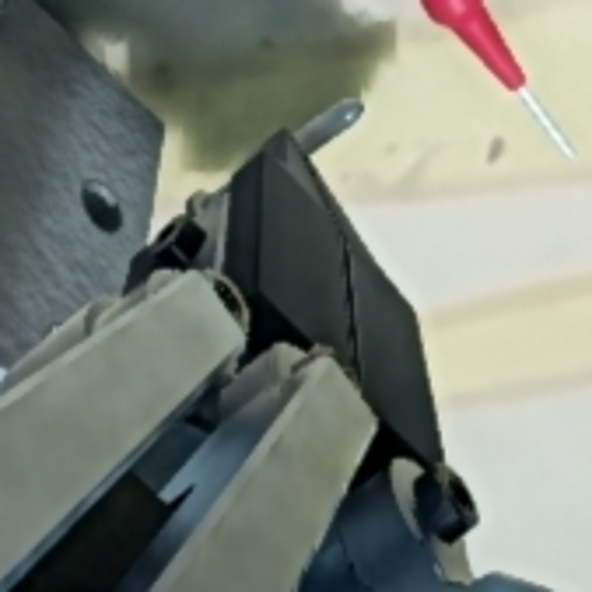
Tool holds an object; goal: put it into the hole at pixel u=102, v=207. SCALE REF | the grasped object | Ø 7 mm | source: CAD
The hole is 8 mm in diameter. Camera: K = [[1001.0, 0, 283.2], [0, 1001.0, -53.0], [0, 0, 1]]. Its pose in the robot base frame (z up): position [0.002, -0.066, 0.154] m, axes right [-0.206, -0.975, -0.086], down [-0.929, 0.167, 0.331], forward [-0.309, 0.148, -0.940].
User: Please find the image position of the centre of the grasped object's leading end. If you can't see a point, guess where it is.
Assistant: (196, 219)
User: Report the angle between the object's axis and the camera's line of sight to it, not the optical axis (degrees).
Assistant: 57
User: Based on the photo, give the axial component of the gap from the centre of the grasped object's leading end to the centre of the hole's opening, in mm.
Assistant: 8.4
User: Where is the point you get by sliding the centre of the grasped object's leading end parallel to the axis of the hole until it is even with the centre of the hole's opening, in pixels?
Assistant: (154, 247)
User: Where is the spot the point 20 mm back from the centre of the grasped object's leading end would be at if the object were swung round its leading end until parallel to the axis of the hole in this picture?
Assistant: (302, 151)
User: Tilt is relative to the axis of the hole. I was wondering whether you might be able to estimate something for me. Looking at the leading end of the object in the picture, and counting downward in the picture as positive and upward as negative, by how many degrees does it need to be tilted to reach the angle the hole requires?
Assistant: -2°
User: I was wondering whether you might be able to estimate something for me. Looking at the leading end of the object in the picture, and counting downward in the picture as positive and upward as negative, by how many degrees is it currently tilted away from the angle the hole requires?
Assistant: +2°
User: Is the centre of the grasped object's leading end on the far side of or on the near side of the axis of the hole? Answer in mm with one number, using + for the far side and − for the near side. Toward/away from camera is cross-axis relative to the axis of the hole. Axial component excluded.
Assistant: 6.5
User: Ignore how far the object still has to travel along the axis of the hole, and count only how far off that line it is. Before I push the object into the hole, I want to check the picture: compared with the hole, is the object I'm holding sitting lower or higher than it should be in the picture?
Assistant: lower
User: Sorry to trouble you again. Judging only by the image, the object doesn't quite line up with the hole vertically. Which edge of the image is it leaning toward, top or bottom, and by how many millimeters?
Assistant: Bottom, 9.0 mm
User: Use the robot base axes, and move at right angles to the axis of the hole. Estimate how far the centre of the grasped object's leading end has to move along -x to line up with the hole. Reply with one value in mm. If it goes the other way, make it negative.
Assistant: -9.6
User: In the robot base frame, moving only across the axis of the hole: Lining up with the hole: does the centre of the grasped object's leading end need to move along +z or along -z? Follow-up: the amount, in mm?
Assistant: 2.8 mm +z
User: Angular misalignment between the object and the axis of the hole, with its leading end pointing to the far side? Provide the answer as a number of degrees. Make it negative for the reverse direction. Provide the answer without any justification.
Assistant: 4
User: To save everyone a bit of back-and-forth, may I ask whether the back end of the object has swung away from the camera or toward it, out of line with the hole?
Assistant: Toward
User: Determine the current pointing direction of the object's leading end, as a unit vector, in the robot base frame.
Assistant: [-0.50, 0.87, -0.06]
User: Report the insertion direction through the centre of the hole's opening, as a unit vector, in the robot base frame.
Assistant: [-0.45, 0.89, 0.00]
